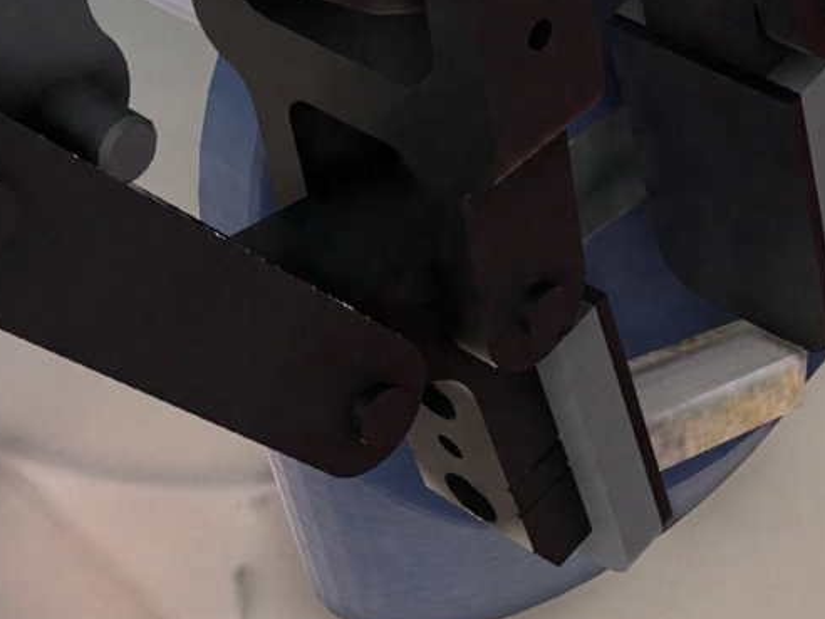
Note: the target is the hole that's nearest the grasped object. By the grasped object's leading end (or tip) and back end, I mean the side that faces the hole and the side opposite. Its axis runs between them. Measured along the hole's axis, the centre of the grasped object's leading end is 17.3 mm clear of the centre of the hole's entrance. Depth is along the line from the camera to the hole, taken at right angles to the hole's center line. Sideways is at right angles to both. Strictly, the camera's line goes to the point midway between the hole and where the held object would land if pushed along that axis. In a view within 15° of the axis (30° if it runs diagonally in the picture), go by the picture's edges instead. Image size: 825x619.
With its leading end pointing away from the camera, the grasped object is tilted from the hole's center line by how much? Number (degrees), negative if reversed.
-9

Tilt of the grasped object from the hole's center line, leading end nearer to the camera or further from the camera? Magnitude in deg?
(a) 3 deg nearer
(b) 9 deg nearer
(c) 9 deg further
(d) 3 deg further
b

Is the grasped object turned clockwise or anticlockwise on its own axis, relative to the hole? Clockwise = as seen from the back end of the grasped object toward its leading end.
clockwise

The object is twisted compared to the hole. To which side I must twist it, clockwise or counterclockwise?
Counterclockwise

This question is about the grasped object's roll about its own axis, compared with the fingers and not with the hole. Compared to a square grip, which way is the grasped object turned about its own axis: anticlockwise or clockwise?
clockwise

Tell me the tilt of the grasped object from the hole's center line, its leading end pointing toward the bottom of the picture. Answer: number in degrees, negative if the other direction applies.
6

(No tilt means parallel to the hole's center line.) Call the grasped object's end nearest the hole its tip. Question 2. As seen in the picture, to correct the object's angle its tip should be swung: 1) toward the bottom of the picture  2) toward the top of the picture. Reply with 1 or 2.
2
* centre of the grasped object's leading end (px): [649, 373]
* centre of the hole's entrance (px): [621, 159]
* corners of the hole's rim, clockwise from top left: [490, 205], [715, 38], [746, 116], [526, 281]
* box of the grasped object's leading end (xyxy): [560, 312, 733, 437]
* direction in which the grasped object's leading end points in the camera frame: [-0.67, -0.32, 0.67]
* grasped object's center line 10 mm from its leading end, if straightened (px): [707, 412]
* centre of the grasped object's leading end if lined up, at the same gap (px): [718, 213]
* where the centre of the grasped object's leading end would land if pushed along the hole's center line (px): [556, 311]
